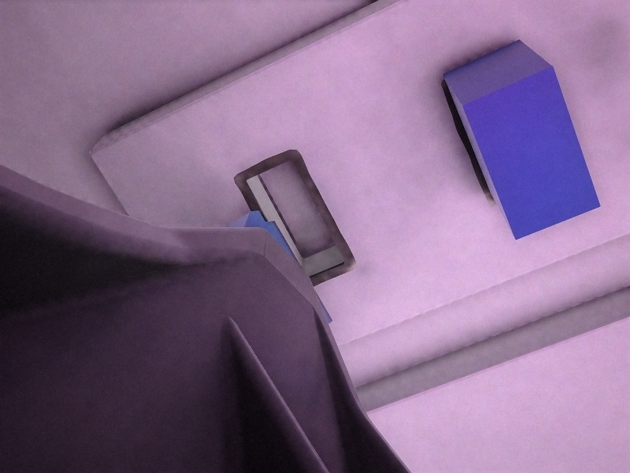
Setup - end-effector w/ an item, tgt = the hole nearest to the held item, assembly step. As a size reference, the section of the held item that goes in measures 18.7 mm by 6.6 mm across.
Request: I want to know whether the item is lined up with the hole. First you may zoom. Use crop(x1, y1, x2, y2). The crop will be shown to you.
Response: crop(120, 70, 470, 420)
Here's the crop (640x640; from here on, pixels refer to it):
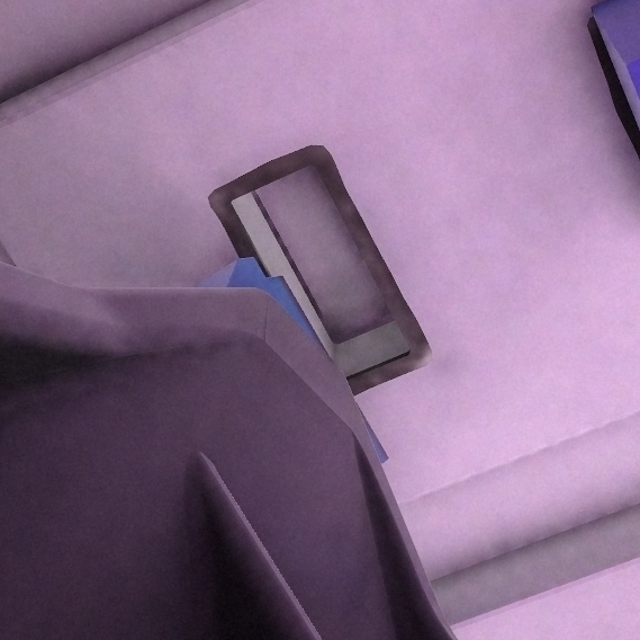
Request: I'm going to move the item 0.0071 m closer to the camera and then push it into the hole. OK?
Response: No. Tilt the item's tail end 17 degrees right and 19 degrees farther from the camera, pivoting on its leading end. Turn it 9 degrees clockwise, as seen from its tail end. Then make that move, and push it straight in.
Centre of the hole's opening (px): x=322, y=279
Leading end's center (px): x=305, y=384
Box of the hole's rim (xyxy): [226, 162, 413, 388]
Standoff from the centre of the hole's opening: 0.0067 m
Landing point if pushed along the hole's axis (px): x=309, y=348
